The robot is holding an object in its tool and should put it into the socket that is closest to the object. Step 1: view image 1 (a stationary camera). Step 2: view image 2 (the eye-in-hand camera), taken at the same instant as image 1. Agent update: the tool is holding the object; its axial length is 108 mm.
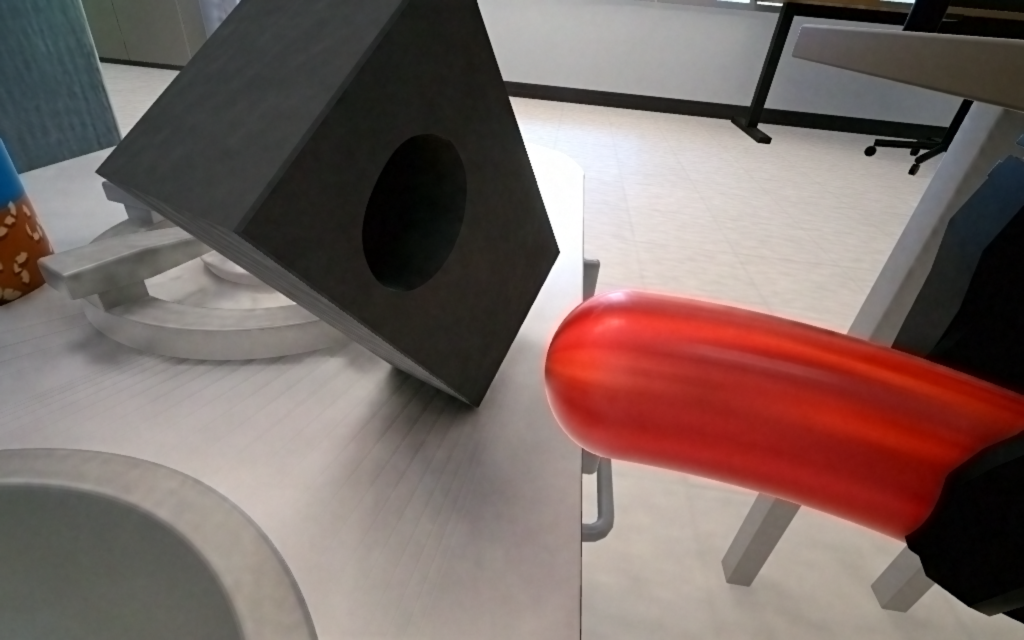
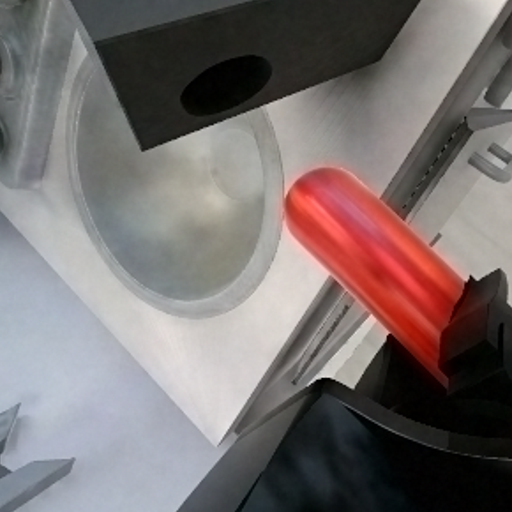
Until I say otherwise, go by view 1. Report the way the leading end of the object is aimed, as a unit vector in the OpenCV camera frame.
[-0.92, -0.36, 0.14]

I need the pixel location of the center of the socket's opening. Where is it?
[421, 215]

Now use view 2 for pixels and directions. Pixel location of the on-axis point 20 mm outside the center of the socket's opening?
[263, 150]

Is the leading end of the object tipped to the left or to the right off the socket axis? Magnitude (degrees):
Left, 15 degrees

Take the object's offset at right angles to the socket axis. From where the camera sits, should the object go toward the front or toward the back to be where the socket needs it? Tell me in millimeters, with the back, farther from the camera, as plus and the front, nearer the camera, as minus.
-12.3 mm

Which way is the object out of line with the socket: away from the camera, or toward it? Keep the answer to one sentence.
It is out of line away from the camera.

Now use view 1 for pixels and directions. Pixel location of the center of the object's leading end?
[550, 343]

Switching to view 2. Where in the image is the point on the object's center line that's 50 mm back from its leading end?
[417, 299]

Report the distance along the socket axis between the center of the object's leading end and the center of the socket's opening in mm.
29.3 mm

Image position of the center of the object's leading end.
[297, 180]

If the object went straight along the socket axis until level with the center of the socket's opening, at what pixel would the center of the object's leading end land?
[249, 97]

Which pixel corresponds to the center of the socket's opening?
[228, 87]

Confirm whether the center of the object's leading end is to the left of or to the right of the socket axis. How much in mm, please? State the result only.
Right, 4.0 mm

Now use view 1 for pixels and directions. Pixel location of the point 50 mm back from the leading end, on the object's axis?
[873, 468]

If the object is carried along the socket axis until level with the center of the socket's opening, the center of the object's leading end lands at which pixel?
[408, 285]
